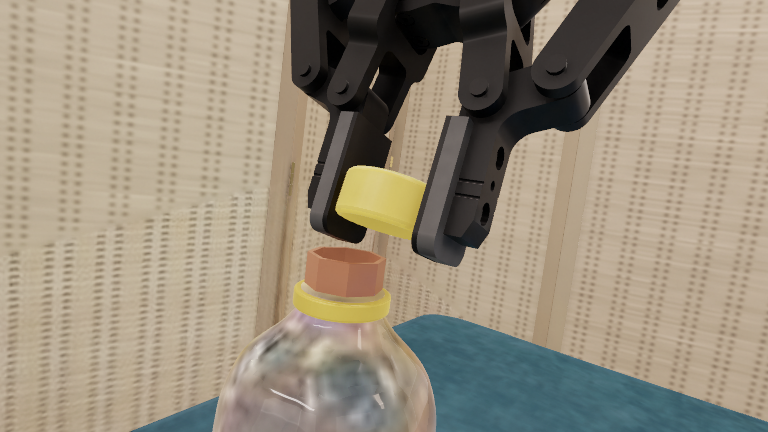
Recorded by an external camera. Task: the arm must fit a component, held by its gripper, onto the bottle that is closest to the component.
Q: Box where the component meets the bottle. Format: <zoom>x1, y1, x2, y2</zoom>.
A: <zoom>250, 100, 520, 370</zoom>
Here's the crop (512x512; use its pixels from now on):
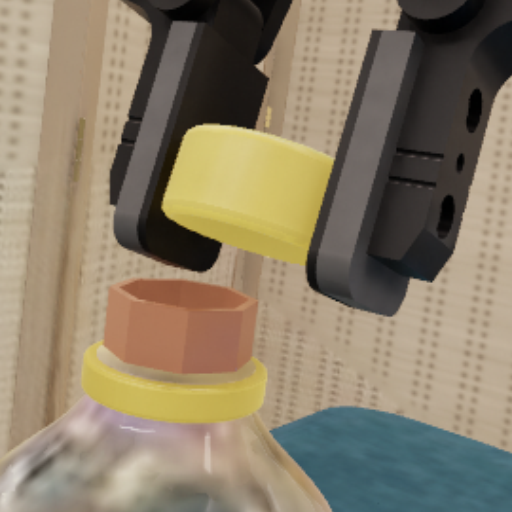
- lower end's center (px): (250, 241)
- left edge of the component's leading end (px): (159, 212)
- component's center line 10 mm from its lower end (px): (269, 180)
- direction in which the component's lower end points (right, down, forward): [-0.30, 0.94, -0.15]
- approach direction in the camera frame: [-0.12, 0.99, 0.11]
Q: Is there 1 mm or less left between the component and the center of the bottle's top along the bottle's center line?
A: no
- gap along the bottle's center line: 11 mm
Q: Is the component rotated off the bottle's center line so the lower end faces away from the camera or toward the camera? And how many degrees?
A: toward, 15 degrees
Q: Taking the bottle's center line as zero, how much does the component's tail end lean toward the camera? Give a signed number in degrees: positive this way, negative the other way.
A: -15
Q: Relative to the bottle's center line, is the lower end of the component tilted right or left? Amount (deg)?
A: left, 11 degrees
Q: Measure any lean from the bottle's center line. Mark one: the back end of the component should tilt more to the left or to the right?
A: left
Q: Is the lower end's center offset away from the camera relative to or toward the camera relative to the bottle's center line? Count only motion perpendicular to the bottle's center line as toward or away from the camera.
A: toward
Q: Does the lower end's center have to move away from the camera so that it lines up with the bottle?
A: yes
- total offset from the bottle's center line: 12 mm
